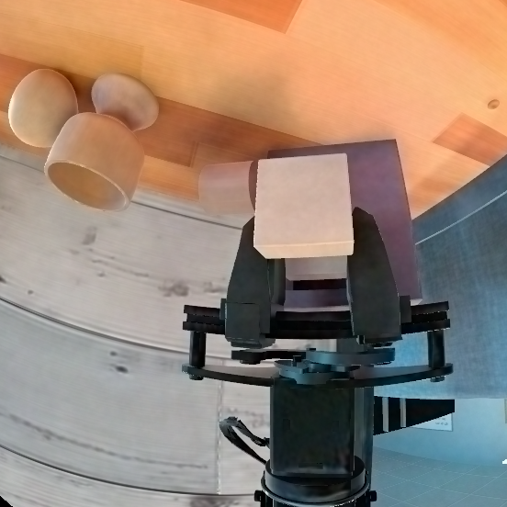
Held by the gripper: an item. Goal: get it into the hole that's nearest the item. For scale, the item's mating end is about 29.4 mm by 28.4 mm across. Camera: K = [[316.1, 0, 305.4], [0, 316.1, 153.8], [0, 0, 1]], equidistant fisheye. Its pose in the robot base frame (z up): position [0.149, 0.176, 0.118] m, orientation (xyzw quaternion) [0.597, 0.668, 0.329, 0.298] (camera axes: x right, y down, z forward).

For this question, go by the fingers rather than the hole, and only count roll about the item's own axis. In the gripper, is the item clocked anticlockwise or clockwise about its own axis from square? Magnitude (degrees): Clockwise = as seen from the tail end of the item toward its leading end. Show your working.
Across its leading end, its midline runs from (289, 250) to (349, 247)
Square in the fingers, that would run from (289, 250) to (349, 248)
So it's rolled about 1° anticlockwise
Answer: anticlockwise, 1°

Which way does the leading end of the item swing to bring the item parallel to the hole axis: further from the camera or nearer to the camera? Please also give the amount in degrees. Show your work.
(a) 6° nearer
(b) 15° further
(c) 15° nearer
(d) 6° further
If it were straight, the item would be seen about 21° from end-on
It's seen about 15° from end-on
Its tail end leans 21 - 15 = 6° nearer to the camera, so its leading end points further from the camera
Answer: a

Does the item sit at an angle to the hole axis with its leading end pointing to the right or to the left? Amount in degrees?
0°

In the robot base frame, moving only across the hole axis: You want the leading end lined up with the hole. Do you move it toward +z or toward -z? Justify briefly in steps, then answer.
Move to the right ≈ -3.9 mm, along [-0.25, 0.91, -0.33]
Move further from the camera ≈ -2.6 mm, along [0.09, -0.32, -0.94]
z: -3.9 × -0.33 + -2.6 × -0.94 = 3.7 mm
Answer: +z

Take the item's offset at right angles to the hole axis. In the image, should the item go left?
Yes

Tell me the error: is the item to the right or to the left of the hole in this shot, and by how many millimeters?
To the right, 3.9 millimeters

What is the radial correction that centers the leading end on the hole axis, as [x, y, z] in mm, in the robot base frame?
[0.7, -2.7, 3.7]

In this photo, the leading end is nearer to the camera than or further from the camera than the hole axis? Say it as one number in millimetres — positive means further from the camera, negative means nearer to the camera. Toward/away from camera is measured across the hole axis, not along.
2.6

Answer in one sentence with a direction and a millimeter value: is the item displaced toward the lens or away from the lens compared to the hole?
It is displaced 2.6 mm away from the lens.
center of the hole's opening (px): (314, 259)
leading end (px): (319, 249)
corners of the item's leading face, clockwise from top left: (289, 222), (347, 218), (351, 278), (289, 280)
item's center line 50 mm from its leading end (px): (306, 211)
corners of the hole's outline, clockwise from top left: (285, 232), (343, 229), (346, 288), (283, 290)
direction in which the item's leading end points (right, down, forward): [0.12, 0.52, 0.84]
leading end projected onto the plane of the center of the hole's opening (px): (319, 252)
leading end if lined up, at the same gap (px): (313, 257)
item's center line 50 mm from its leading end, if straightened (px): (301, 198)
